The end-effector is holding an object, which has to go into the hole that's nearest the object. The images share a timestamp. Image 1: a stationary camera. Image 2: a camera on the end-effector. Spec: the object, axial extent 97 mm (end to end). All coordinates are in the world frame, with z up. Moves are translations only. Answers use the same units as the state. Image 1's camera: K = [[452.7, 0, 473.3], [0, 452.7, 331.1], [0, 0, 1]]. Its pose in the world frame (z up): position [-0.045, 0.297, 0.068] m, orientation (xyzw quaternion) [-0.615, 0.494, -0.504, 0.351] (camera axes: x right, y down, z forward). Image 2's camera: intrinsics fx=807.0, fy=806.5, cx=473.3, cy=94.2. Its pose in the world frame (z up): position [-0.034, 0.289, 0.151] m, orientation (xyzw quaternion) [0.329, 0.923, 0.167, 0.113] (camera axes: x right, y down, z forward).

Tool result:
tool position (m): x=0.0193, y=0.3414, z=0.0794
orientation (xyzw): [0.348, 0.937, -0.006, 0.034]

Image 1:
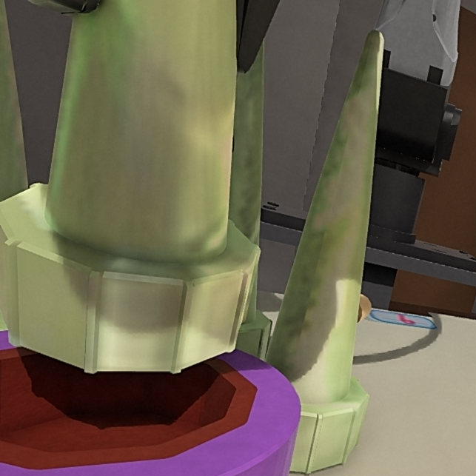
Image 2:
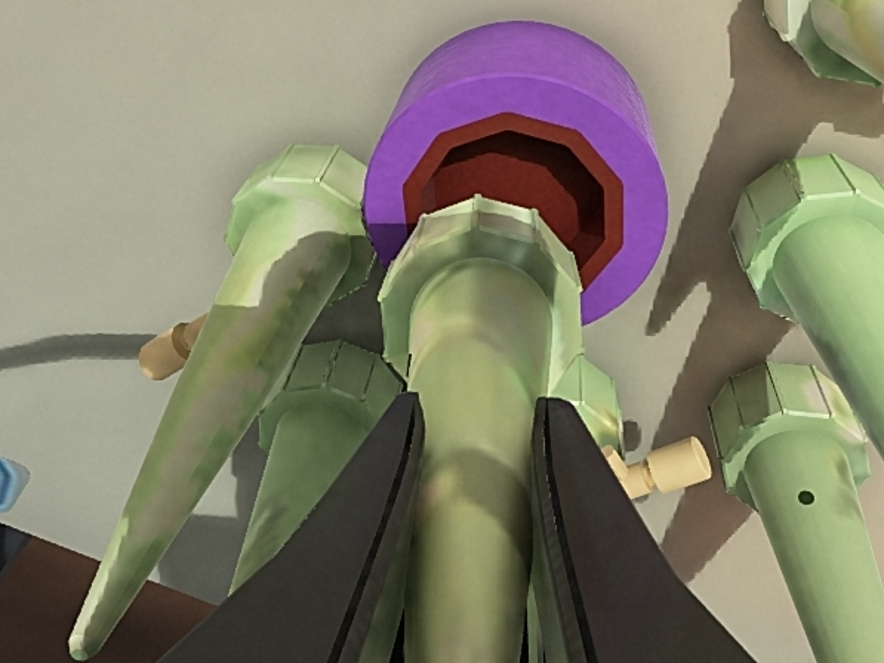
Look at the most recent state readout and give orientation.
[0.348, 0.937, -0.006, 0.034]
